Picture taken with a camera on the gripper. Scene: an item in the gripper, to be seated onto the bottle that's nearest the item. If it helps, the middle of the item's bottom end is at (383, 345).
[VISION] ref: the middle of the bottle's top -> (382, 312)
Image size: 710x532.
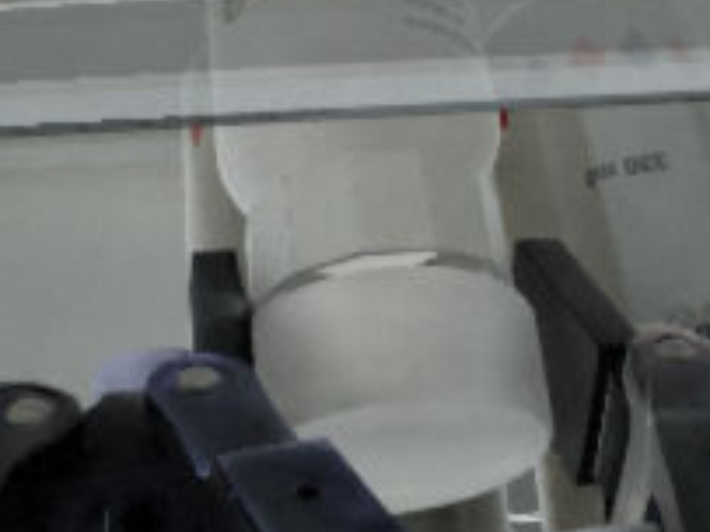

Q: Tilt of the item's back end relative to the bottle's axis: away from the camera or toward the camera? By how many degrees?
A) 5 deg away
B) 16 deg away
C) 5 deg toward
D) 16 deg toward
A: C
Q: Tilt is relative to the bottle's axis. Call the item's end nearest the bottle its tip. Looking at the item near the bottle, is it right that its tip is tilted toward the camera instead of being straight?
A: No
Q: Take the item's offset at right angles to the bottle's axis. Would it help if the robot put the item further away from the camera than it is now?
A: No
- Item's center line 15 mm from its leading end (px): (395, 440)
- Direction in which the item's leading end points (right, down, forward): [-0.01, -0.79, 0.62]
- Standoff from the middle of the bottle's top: 3.4 mm
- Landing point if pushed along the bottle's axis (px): (381, 324)
